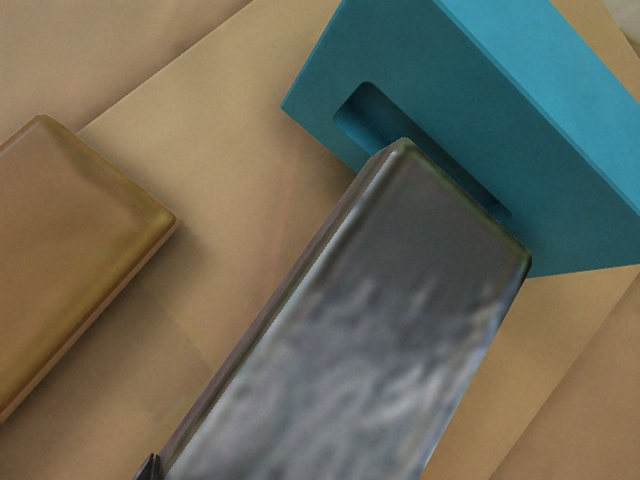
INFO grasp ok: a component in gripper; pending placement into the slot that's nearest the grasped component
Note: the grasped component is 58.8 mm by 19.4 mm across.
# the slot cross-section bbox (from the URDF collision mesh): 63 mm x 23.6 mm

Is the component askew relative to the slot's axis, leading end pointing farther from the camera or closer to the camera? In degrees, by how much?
10° closer
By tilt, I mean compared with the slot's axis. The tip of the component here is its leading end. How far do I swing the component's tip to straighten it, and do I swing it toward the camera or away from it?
10°, away from the camera
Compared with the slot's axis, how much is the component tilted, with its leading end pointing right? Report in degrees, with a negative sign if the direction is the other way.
5
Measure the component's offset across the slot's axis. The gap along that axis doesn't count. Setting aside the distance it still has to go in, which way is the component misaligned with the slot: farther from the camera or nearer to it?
Farther
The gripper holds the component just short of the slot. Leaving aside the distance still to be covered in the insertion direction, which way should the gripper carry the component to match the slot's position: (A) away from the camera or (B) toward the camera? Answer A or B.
B
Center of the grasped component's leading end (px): (456, 200)
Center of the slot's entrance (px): (420, 166)
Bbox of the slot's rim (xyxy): [329, 77, 516, 234]
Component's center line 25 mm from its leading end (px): (416, 264)
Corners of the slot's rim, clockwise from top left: (366, 77), (516, 217), (460, 234), (329, 119)
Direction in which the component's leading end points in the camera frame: [0.56, -0.79, 0.23]
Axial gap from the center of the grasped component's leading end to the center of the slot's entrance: 4 mm
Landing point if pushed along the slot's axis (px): (460, 191)
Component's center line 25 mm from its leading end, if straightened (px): (426, 263)
